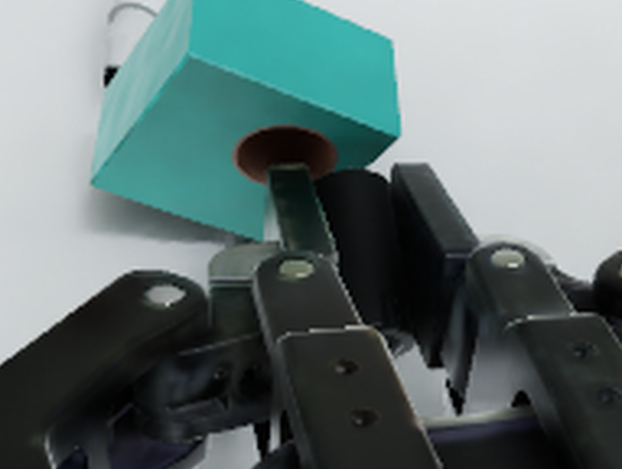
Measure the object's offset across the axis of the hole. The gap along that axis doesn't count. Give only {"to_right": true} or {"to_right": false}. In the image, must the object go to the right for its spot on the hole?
{"to_right": false}
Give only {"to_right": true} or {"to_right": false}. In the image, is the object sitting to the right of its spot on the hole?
{"to_right": true}
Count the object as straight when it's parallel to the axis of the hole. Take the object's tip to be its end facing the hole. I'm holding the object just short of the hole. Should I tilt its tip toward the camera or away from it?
Away from the camera.
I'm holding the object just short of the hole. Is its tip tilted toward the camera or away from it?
Toward the camera.
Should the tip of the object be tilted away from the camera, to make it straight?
Yes
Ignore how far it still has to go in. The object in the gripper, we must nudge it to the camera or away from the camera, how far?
To the camera, 3 mm.
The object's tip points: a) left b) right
a
